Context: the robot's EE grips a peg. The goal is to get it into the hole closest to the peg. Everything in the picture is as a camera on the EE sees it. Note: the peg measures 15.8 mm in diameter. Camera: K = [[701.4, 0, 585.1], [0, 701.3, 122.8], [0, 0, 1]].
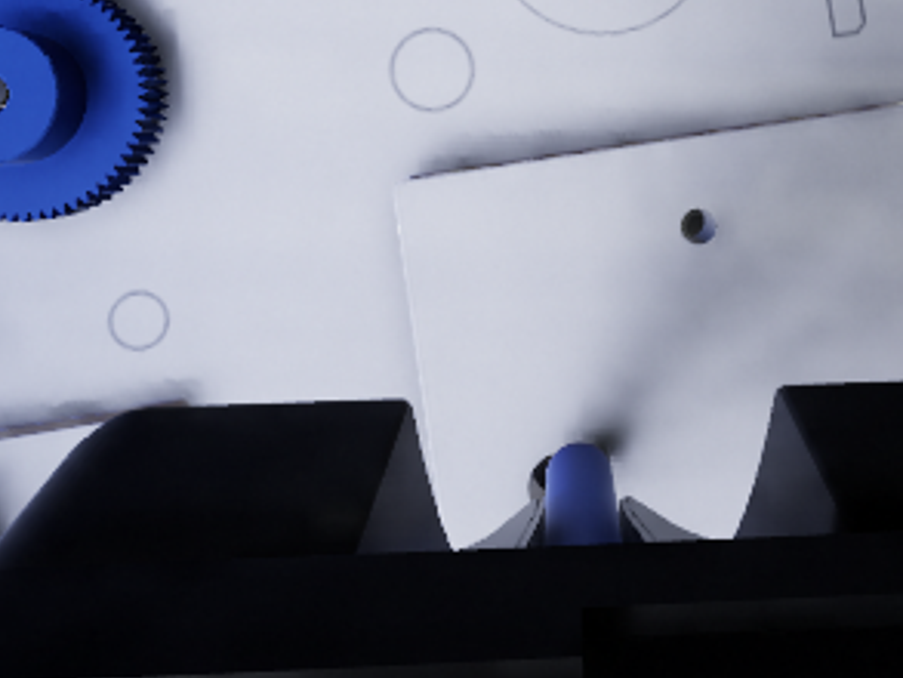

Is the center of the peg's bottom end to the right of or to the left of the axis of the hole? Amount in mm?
right, 4.3 mm

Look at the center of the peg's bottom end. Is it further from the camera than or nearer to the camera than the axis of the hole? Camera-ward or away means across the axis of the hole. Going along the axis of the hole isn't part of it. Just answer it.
nearer

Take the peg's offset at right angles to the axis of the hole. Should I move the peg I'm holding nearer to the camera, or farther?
I should move it farther.

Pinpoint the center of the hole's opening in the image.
(562, 487)

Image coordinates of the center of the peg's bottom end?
(579, 474)

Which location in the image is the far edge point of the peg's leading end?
(580, 508)

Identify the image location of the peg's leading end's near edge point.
(577, 441)

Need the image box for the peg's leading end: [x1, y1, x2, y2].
[546, 441, 612, 508]

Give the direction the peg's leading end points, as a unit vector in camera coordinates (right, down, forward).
[-0.03, 0.04, 1.00]

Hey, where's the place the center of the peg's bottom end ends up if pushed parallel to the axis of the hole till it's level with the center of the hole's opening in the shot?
(578, 461)
